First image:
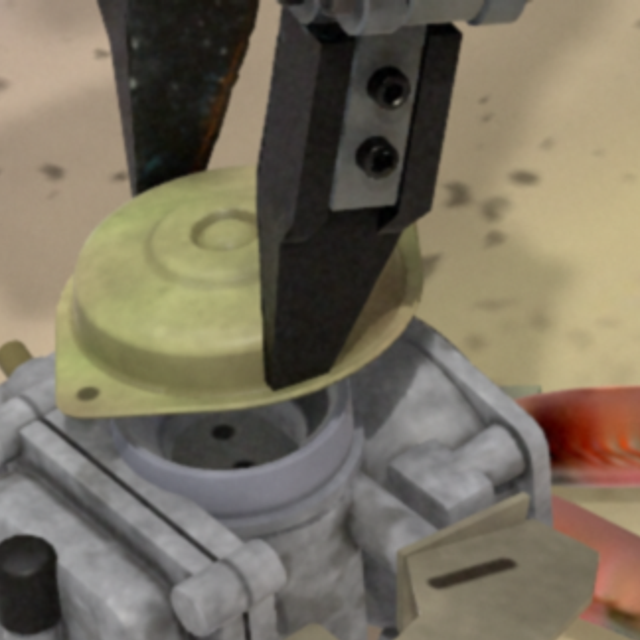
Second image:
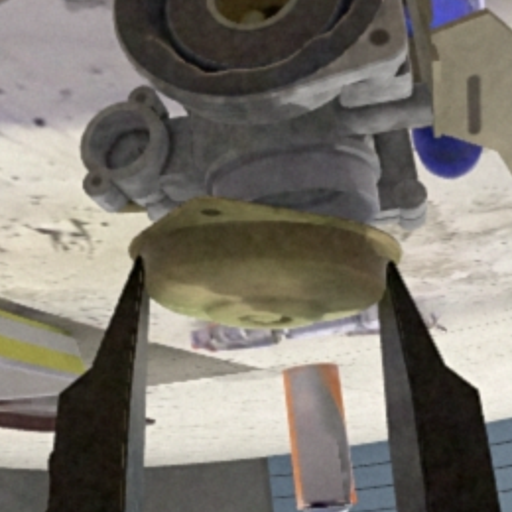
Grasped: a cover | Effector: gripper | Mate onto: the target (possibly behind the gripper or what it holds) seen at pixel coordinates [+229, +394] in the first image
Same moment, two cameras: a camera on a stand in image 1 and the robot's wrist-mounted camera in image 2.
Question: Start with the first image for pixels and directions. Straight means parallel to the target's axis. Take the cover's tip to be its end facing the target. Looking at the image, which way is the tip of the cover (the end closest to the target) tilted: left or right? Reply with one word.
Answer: right

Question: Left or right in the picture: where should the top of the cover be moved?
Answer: Right

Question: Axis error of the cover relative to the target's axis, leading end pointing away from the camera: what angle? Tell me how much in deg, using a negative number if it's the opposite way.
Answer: -4.4

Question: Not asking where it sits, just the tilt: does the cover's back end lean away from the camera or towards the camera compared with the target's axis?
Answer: Away

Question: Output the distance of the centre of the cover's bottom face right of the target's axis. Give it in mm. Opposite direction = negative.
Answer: +3

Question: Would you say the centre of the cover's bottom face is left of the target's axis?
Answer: No

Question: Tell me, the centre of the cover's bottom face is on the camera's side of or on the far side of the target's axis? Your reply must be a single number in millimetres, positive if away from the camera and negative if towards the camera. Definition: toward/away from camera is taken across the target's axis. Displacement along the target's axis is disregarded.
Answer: +9
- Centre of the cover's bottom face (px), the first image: (238, 299)
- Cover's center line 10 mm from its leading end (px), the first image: (228, 241)
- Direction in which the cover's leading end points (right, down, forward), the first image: [0.16, 0.80, 0.58]
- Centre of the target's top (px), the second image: (297, 220)
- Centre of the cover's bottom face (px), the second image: (265, 258)
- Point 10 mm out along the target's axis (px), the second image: (303, 266)
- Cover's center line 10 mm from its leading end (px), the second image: (265, 308)
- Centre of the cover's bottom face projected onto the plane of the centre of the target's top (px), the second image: (261, 212)
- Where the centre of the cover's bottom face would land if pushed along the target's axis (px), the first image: (243, 350)
